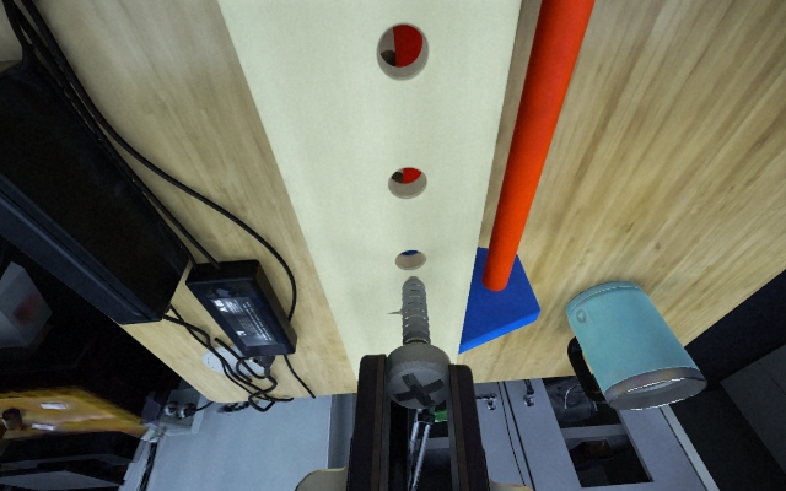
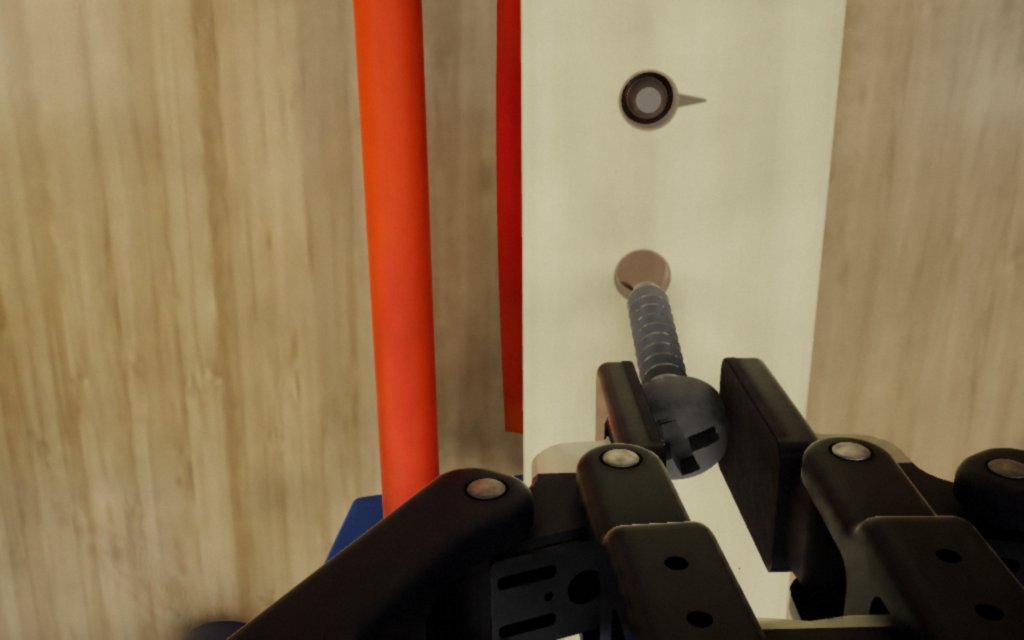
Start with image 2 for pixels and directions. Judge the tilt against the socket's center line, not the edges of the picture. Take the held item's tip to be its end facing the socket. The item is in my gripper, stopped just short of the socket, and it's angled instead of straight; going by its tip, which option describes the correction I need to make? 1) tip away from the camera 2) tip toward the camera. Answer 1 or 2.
1
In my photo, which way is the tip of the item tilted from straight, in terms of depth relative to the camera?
Toward the camera
